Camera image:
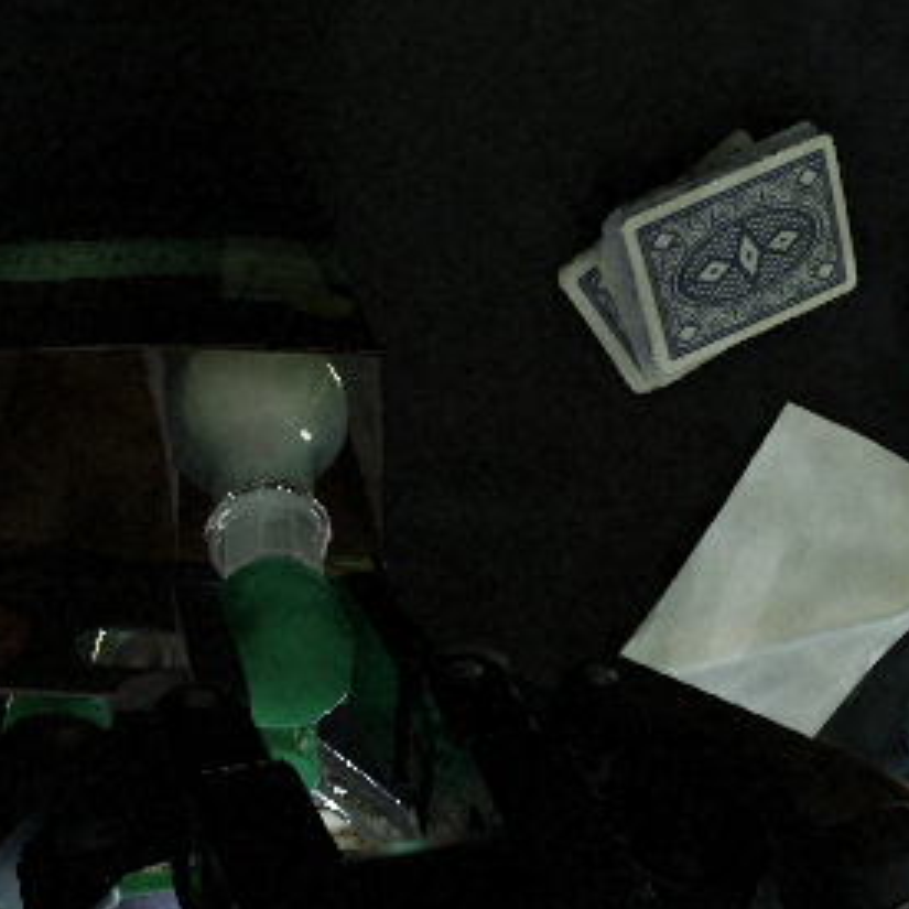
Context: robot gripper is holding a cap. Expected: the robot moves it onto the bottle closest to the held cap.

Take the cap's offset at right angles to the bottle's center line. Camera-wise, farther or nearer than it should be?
Nearer
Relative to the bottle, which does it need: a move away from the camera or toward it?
away
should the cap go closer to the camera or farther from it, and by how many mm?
farther from the camera, 4.0 mm
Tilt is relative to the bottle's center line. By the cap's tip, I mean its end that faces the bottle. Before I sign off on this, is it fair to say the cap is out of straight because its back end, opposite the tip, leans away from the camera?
No
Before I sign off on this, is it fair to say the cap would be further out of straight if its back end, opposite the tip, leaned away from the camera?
No
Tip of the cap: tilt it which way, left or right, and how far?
7° to the right
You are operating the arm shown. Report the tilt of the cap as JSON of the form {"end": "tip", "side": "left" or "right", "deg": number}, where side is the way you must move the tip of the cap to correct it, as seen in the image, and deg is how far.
{"end": "tip", "side": "right", "deg": 7}
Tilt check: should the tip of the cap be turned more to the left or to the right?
right
